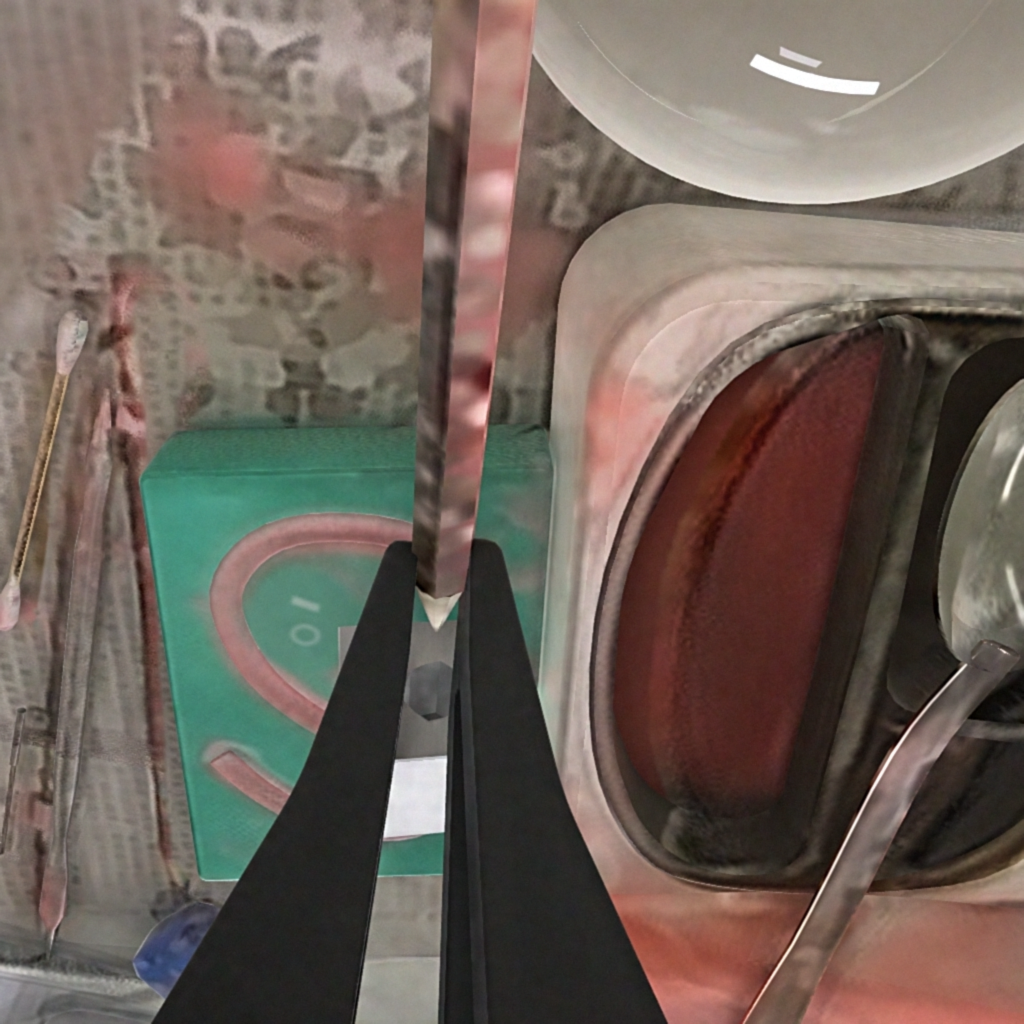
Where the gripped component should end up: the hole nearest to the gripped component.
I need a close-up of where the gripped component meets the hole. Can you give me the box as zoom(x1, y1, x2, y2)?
zoom(230, 510, 500, 780)
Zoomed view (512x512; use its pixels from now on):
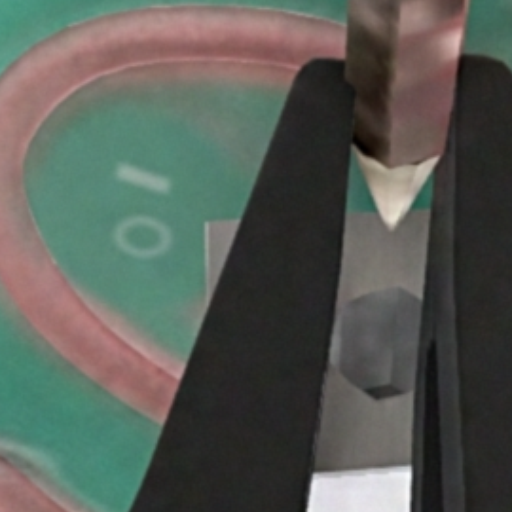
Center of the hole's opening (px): x=388, y=342
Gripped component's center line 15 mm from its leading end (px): x=402, y=90
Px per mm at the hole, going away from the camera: 12.7
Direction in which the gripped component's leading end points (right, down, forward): [-0.11, 0.65, 0.75]
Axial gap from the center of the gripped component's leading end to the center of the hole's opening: 14.2 mm
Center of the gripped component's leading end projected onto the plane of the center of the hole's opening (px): x=384, y=310
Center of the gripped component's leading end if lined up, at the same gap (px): x=395, y=260
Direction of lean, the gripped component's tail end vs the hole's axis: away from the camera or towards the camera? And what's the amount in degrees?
Away, 7.3°
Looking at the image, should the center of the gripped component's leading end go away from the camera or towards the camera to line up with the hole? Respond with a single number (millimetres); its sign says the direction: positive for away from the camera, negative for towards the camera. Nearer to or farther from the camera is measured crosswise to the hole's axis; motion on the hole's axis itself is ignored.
-2.5
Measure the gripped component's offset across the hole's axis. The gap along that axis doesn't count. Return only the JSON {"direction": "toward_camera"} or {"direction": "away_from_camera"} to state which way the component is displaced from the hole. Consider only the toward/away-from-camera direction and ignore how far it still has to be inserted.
{"direction": "away_from_camera"}
